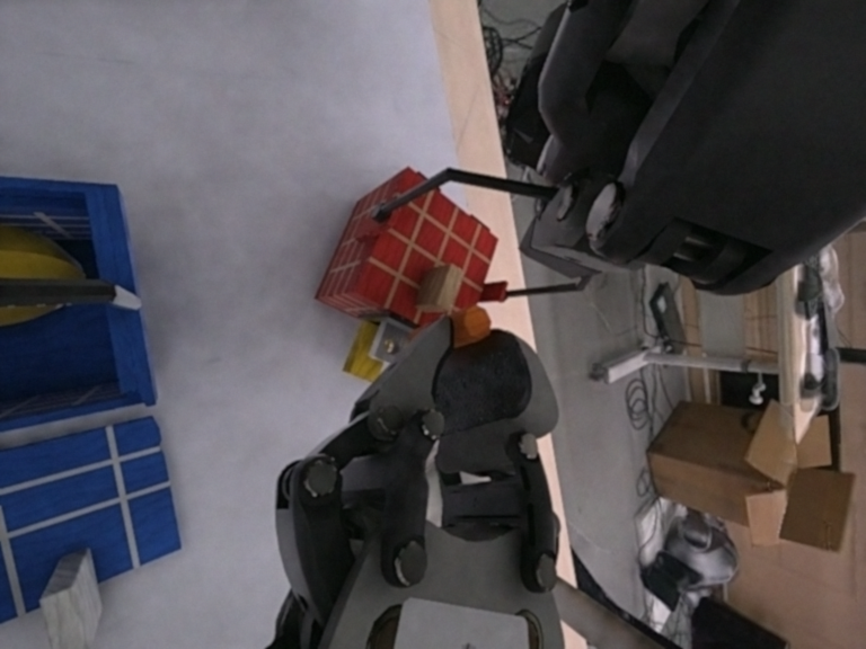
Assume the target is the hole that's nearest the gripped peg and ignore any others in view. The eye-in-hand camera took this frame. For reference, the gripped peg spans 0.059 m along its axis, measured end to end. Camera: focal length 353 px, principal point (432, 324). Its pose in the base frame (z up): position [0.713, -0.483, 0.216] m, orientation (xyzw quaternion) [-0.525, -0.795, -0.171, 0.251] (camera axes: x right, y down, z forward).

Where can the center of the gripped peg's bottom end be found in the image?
(406, 347)
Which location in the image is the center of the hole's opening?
(392, 346)
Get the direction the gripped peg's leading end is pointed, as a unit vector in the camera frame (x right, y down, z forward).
[-0.52, 0.22, 0.83]
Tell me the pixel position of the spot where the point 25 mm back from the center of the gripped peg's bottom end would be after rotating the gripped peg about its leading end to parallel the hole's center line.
(434, 350)
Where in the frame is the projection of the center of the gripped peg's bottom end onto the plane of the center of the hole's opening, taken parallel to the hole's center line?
(395, 346)
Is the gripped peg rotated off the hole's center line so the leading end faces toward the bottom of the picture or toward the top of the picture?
Down
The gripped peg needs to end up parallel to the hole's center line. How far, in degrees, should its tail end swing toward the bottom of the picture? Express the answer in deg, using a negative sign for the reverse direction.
12
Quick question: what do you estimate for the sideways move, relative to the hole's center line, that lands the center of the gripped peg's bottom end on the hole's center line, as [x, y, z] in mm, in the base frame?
[0.7, -1.6, 0.0]
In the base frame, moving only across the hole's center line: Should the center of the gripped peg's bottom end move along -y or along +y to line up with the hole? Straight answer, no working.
-y
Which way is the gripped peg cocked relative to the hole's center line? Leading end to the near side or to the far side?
Far side
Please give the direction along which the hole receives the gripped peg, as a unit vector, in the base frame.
[0.00, 0.00, -1.00]
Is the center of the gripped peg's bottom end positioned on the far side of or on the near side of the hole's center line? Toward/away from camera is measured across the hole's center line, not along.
Far side
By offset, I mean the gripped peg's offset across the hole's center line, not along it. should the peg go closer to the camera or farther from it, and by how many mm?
closer to the camera, 1.7 mm
